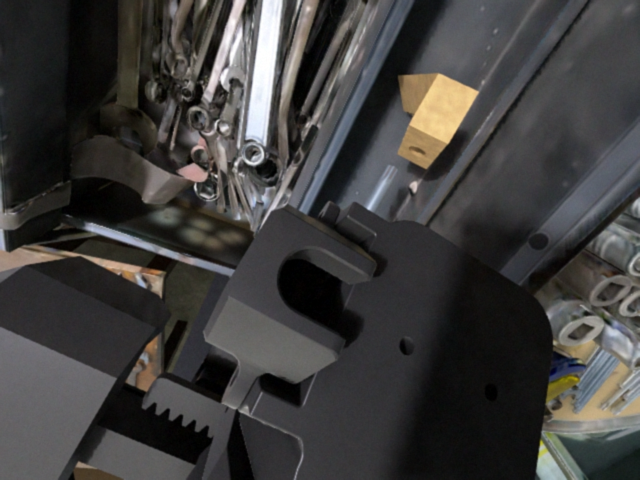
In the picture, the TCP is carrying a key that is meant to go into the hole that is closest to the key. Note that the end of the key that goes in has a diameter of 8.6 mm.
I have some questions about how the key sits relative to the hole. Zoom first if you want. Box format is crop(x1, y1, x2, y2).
crop(350, 130, 450, 230)
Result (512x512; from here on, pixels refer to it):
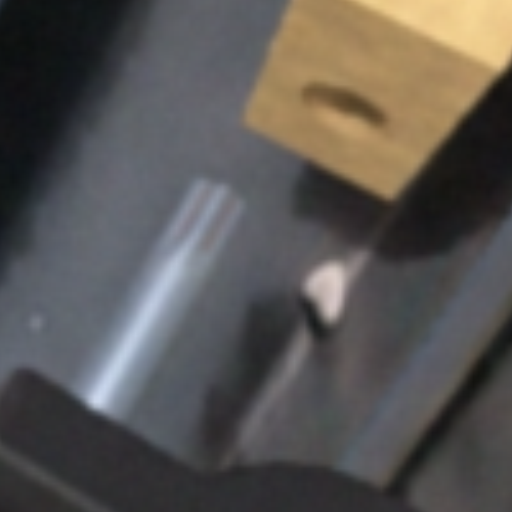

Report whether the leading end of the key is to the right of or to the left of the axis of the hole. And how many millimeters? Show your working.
Leading end at [221, 194], hole at [346, 112]
Gap along the axis ≈ 13.8 mm
Pushed straight in, it lands at [279, 95]
Its miss has a component of 66.5 px to the left
Scale that way ≈ 8.4 px/mm
Offset = 66.5 / 8.4 = 7.9 mm
=> 7.9 mm left

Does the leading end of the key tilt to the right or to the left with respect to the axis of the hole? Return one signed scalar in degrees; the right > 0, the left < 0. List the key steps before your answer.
Leading end at [221, 194]
20 mm back along its center line: [139, 333]
If it were straight, that would be at [138, 336]
The difference has a component of 0.4 px to the right
At about 8.22 px/mm, that's 0.4 / 8.22 = 0.0 mm
Its rear end leans asin(0.0 / 20) = 0° that way
=> 0

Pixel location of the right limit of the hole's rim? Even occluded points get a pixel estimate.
[391, 135]

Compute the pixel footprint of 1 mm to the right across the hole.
8.6

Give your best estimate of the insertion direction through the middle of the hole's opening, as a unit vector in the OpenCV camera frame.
[0.50, -0.86, -0.04]

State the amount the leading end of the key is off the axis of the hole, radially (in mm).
9.1
